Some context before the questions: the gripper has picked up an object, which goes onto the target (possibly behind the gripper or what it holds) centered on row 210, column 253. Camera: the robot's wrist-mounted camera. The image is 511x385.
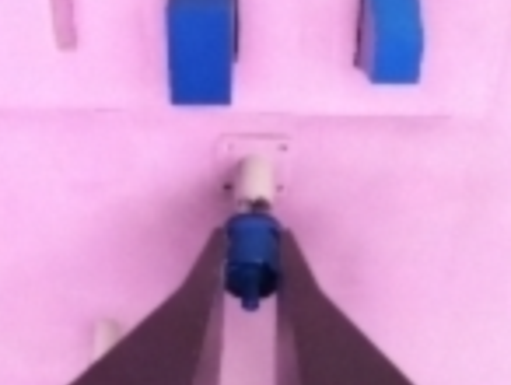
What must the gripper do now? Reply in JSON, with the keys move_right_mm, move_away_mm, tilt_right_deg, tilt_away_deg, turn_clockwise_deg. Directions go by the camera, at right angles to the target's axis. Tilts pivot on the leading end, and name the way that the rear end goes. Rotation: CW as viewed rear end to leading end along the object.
{"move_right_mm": 0.1, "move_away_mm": -4.0, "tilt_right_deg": 1, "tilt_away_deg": -1, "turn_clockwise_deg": 0}
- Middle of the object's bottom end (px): [252, 232]
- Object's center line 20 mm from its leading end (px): [250, 300]
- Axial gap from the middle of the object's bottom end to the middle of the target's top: 3.1 mm
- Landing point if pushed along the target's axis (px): [252, 223]
